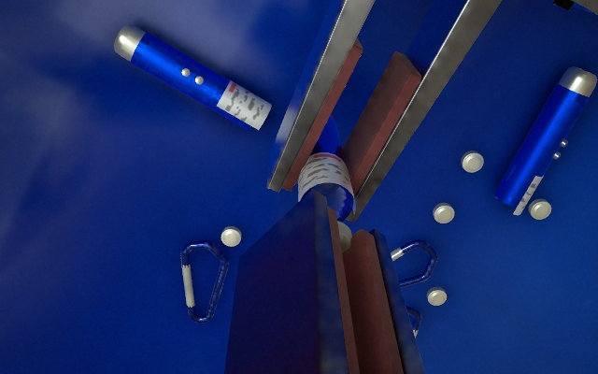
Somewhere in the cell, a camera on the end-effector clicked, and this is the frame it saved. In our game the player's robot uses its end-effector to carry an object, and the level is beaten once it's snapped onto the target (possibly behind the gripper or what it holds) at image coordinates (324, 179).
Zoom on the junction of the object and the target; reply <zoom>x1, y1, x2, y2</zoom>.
<zoom>240, 140, 400, 300</zoom>
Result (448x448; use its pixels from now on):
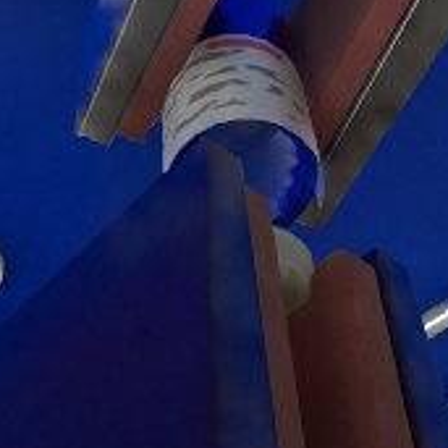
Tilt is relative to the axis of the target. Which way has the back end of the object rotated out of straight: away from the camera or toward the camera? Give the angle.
Away from the camera, 23°
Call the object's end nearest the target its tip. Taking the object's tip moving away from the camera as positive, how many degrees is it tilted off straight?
-23°
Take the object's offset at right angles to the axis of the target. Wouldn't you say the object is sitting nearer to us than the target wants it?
Yes
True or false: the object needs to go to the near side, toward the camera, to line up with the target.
False
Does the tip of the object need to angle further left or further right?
Further left
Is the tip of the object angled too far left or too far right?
Too far right
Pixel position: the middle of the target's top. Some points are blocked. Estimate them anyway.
(235, 111)
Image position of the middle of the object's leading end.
(253, 257)
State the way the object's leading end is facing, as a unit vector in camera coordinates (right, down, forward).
[0.13, -0.74, 0.66]
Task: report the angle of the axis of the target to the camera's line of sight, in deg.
24°
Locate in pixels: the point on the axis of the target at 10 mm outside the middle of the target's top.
(241, 157)
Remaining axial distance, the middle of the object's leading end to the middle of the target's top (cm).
3.18 cm
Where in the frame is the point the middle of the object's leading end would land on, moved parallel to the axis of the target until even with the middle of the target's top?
(233, 89)
